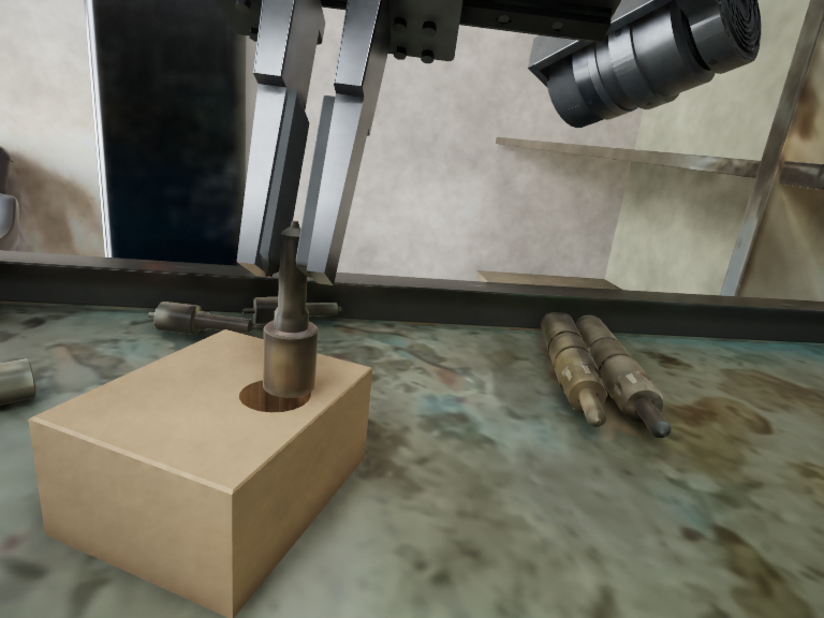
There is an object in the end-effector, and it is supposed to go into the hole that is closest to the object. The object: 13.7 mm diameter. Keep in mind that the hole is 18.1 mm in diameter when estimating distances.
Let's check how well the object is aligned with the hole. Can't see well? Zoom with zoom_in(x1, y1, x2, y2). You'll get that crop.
zoom_in(140, 190, 430, 480)
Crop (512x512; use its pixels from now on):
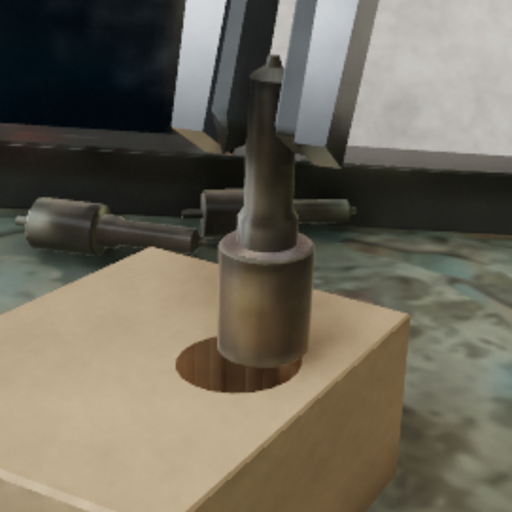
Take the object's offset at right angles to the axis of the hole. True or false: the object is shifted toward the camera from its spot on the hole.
False
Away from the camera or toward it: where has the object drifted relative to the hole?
Away from it
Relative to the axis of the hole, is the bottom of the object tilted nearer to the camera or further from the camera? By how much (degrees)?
Further, 1°
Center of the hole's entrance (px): (239, 361)
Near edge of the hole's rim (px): (237, 393)
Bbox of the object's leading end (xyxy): [217, 325, 309, 369]
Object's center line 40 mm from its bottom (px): (272, 90)
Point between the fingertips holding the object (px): (263, 141)
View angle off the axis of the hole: 61°
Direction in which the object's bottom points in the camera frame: [-0.11, 0.94, 0.33]
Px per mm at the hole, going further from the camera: 3.3
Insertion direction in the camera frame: [-0.11, 0.94, 0.32]
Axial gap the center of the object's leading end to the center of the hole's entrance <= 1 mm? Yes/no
Yes
